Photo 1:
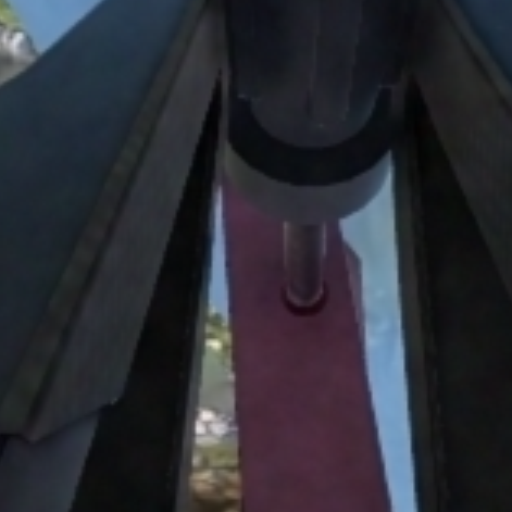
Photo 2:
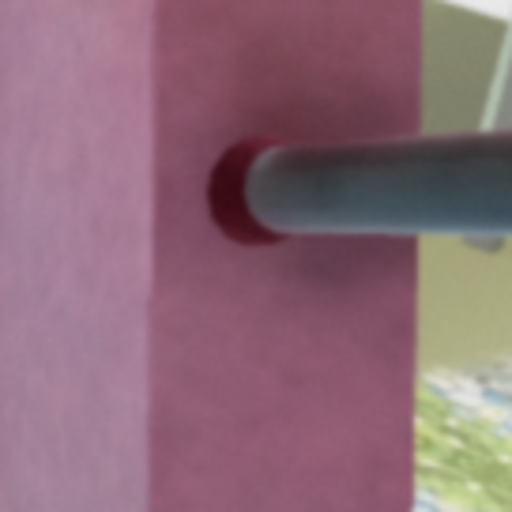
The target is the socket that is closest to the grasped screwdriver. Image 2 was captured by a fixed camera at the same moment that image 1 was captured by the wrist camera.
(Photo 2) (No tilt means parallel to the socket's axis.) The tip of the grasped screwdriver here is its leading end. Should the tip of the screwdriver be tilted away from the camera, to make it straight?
No
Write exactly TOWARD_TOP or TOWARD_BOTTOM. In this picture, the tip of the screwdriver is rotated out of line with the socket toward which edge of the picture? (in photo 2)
TOWARD_BOTTOM
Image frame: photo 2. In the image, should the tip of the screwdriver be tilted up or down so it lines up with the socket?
up
